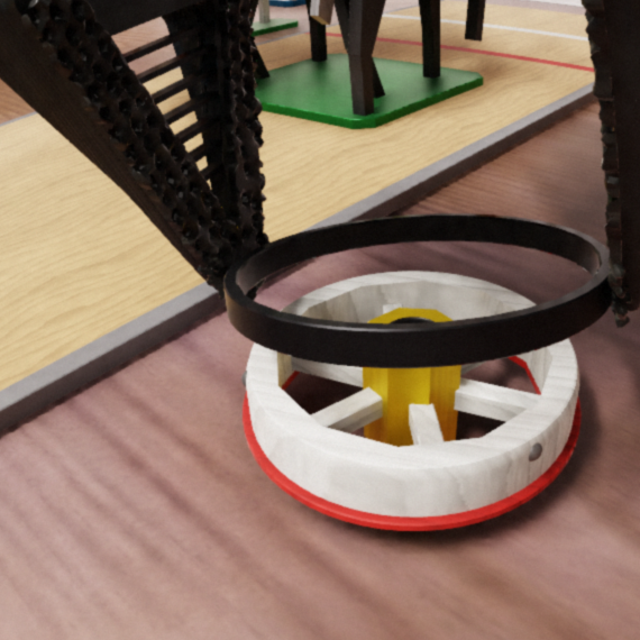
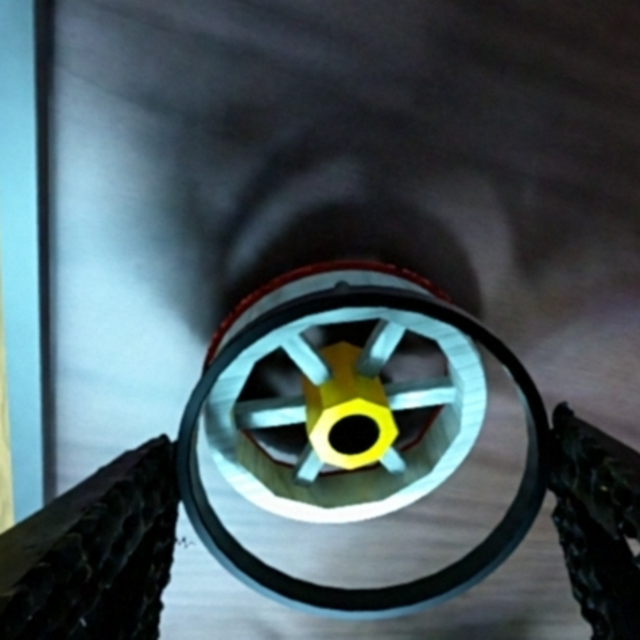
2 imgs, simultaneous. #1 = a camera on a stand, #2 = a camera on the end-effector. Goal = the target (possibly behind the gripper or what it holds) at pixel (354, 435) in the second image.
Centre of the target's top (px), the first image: (413, 334)
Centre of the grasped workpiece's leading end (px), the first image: (419, 287)
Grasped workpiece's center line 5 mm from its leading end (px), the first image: (418, 262)
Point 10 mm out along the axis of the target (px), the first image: (413, 289)
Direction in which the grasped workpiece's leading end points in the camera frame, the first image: [0.12, 0.95, 0.30]
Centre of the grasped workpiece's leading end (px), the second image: (363, 457)
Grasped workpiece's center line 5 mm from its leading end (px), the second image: (364, 472)
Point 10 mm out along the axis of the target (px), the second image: (362, 468)
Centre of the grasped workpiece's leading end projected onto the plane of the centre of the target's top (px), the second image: (355, 427)
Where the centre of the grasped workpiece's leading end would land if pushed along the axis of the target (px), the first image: (418, 328)
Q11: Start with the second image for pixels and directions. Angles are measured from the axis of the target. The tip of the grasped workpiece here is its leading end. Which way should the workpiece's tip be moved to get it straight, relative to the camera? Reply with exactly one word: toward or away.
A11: toward
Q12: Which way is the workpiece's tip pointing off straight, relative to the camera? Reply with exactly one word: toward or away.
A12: away
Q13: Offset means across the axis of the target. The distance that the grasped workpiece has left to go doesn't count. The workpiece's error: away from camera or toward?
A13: Toward the camera.
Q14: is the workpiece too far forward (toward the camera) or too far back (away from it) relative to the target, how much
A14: too far forward, 2.1 mm
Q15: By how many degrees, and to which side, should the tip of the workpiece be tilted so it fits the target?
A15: 5.3° to the left
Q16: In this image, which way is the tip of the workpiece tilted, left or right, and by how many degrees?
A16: Right, 5.3 degrees
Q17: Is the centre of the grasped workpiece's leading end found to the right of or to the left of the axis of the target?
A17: Right
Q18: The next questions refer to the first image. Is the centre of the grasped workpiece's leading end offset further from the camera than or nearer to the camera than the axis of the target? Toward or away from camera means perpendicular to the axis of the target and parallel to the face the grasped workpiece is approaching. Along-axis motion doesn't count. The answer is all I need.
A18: Further
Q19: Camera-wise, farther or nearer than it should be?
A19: Farther
